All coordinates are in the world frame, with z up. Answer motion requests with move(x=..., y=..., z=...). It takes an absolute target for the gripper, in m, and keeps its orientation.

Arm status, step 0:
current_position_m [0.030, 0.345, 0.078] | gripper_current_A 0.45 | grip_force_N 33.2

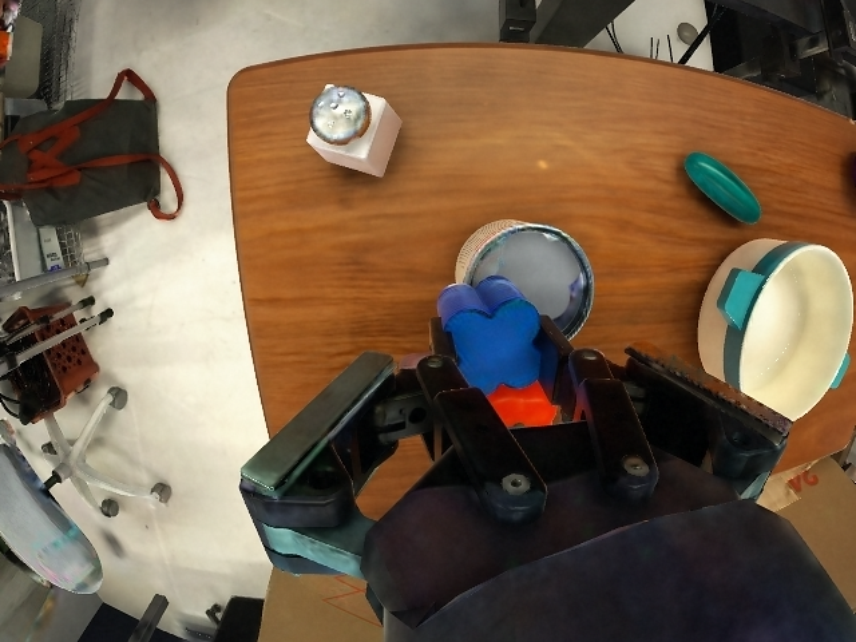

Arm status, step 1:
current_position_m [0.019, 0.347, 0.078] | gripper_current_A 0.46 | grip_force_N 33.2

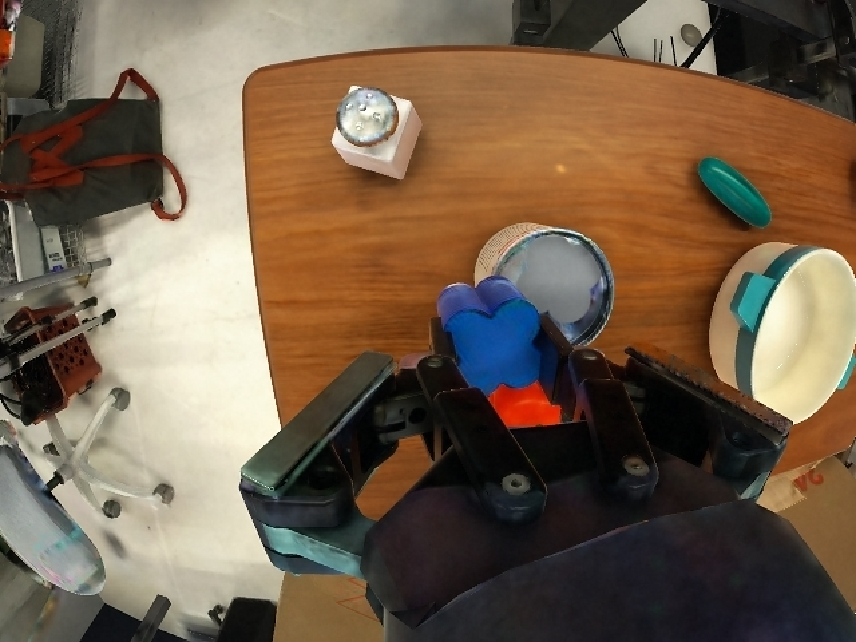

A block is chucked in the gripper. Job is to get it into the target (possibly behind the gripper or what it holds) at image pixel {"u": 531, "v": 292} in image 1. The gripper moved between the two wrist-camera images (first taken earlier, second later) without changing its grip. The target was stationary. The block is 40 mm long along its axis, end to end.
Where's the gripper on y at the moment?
0.347 m
